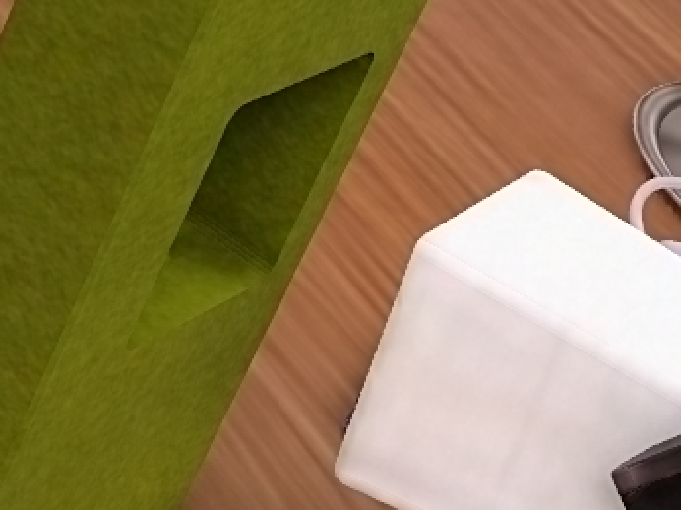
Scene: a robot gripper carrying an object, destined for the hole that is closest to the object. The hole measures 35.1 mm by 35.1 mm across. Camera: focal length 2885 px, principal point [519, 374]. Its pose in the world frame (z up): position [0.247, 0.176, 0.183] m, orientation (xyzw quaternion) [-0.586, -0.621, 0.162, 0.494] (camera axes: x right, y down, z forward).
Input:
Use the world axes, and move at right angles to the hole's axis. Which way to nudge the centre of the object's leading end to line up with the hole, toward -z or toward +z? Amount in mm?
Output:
2.5 mm +z
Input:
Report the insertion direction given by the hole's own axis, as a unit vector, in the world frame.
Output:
[-0.62, -0.78, 0.00]
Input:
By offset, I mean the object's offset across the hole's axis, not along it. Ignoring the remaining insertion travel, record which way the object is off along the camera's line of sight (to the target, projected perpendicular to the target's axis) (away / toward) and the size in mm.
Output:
Away, 6.4 mm
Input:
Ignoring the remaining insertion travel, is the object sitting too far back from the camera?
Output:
Yes.
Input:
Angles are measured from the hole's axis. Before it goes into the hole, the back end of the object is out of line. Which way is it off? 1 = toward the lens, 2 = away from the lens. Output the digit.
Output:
1
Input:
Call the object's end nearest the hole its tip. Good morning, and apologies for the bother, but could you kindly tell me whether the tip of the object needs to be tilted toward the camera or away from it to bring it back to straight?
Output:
Toward
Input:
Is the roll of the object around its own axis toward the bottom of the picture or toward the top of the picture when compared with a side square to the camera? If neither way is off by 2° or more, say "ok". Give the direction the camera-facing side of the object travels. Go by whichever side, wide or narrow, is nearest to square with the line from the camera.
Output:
Down
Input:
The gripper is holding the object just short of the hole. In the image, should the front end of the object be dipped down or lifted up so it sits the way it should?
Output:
up
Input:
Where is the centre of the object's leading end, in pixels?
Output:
[432, 317]
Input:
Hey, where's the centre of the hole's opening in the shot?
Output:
[252, 199]
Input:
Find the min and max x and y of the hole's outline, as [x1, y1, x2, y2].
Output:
[120, 48, 379, 355]
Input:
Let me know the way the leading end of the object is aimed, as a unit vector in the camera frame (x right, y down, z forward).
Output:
[-0.85, -0.46, 0.24]
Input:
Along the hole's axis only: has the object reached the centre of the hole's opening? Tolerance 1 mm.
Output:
No
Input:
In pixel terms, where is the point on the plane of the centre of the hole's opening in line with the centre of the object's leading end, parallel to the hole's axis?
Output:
[268, 204]
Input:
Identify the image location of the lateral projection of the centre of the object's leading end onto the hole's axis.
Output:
[418, 314]
